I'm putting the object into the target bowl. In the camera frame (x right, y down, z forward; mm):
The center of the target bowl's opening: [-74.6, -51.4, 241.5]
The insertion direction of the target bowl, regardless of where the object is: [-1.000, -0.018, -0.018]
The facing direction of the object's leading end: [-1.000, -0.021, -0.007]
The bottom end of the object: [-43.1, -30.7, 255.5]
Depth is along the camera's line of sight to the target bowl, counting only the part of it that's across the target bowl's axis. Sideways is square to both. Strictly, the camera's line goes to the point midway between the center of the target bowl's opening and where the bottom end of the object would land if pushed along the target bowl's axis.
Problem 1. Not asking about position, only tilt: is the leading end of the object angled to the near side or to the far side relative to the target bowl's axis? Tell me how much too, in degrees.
far side, 1°
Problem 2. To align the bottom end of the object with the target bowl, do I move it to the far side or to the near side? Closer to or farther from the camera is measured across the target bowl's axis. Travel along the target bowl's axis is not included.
near side
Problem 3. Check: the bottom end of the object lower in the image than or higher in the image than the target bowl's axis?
lower
